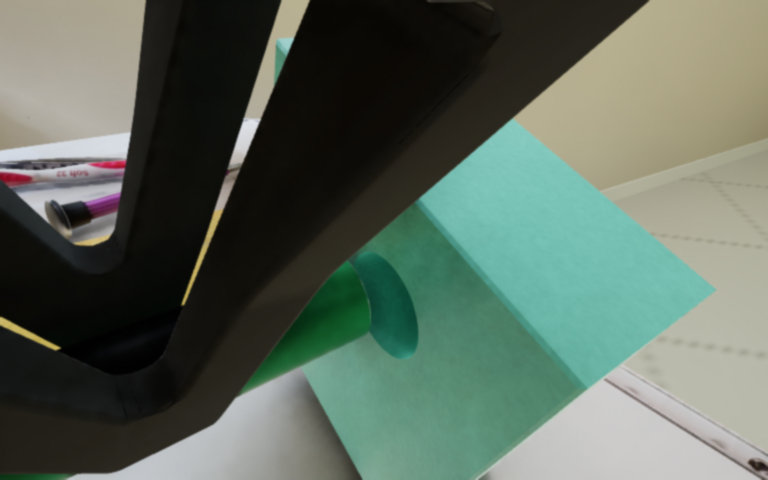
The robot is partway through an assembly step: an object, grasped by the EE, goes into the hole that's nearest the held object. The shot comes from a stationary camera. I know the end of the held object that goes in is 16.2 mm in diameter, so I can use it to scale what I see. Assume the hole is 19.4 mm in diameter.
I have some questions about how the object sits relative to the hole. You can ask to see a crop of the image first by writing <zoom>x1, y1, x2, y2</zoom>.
<zoom>260, 120, 530, 390</zoom>
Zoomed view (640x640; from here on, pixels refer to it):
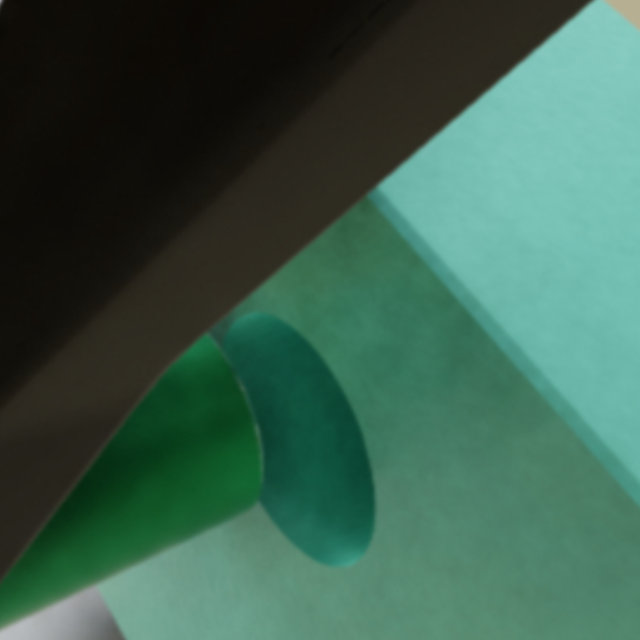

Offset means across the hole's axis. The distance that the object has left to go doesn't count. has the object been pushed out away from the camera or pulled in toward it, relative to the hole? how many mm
pushed out away from the camera, 5.7 mm

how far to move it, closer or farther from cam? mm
closer, 5.7 mm
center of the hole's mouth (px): (290, 440)
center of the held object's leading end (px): (211, 411)
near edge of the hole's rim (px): (355, 416)
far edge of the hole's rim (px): (238, 459)
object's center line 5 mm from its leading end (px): (153, 435)
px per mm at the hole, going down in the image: 14.0
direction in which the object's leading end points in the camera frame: [0.81, -0.29, 0.51]
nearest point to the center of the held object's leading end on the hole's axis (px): (263, 452)
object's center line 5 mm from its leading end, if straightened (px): (153, 434)
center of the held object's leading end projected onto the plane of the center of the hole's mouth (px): (237, 400)
